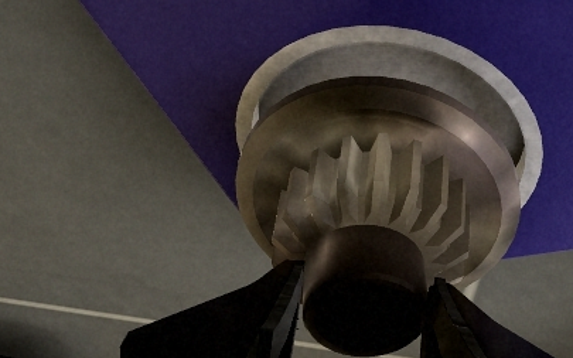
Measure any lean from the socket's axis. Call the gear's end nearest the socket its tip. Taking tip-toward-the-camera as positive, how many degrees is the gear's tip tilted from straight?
-6.8 degrees

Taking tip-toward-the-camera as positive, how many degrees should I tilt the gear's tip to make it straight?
6.8 degrees

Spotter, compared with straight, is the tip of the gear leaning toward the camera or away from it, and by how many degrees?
Away from the camera, 6.8°

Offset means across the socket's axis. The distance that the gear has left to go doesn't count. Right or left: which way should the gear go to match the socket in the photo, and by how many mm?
Right, 1 mm
